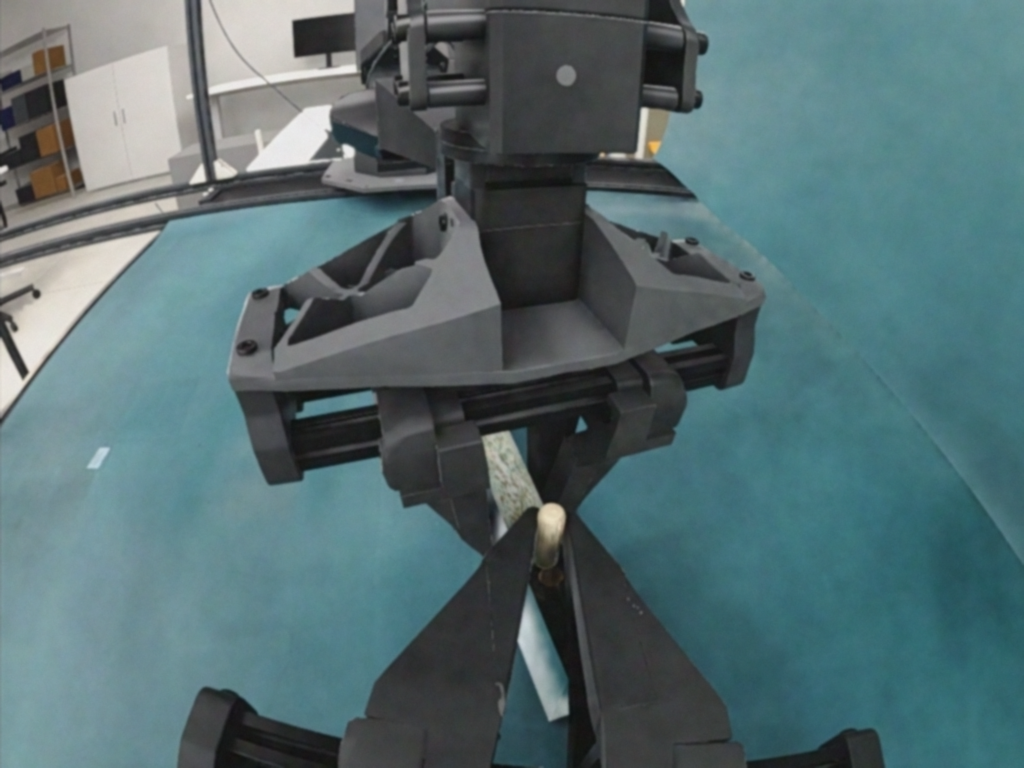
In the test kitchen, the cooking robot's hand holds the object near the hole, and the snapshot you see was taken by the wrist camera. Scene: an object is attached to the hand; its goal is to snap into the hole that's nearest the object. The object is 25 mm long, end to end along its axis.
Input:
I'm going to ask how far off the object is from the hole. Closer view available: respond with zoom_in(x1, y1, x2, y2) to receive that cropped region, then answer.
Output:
zoom_in(500, 480, 620, 600)
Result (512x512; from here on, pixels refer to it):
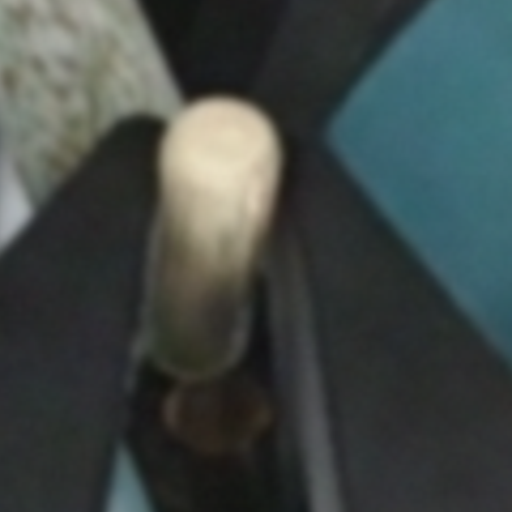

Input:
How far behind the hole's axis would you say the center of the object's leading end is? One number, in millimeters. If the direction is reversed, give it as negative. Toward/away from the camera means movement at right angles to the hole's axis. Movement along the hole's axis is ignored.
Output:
3.8

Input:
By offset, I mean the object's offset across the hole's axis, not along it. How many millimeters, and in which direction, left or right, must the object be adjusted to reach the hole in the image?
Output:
2.9 mm, right

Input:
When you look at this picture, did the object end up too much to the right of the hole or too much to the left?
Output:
left

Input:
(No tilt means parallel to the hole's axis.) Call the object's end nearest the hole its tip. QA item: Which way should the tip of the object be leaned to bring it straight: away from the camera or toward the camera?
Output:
The tip should be leaned 6° away from the camera.

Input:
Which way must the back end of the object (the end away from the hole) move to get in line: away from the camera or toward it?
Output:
Toward it

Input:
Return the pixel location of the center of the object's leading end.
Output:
(190, 348)

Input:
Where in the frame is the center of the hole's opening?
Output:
(218, 406)

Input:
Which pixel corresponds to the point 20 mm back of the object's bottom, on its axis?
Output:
(217, 176)

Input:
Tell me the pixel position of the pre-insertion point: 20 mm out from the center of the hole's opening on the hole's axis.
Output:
(247, 261)

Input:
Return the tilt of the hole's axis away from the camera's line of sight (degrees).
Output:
30°

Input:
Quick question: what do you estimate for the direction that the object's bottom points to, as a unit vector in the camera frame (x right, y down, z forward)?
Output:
[-0.05, 0.83, 0.55]

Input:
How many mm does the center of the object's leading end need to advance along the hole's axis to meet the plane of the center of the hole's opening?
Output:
1.5 mm

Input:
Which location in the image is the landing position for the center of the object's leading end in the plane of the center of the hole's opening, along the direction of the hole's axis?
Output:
(188, 358)

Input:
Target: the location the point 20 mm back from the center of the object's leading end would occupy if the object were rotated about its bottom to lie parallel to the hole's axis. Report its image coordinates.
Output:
(215, 198)
